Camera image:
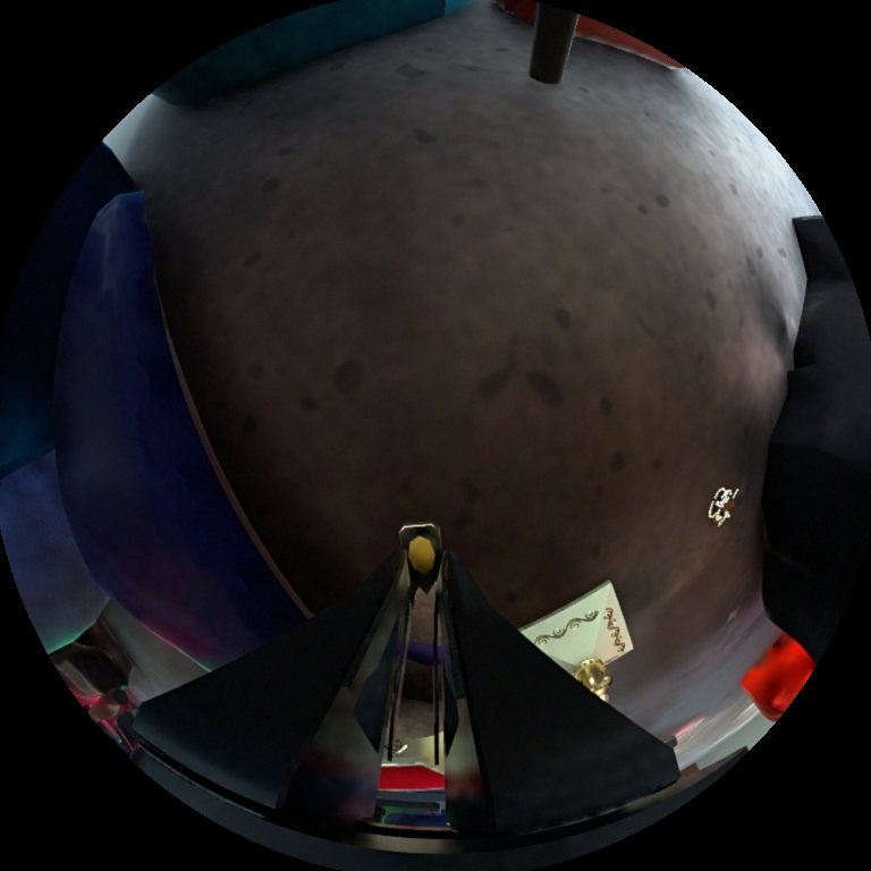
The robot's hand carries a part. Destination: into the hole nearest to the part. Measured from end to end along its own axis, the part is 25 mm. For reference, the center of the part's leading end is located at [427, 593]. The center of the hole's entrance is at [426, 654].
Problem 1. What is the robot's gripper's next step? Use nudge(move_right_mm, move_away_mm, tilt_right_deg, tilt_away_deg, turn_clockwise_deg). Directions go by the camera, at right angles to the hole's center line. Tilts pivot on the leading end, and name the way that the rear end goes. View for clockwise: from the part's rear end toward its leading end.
nudge(5.4, -5.6, 17, -5, 0)
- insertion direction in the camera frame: [-0.19, 0.96, 0.21]
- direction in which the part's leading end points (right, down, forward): [0.09, 0.99, 0.08]
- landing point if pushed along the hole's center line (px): [415, 639]
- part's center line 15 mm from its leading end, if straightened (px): [436, 557]
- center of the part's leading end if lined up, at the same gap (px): [440, 608]
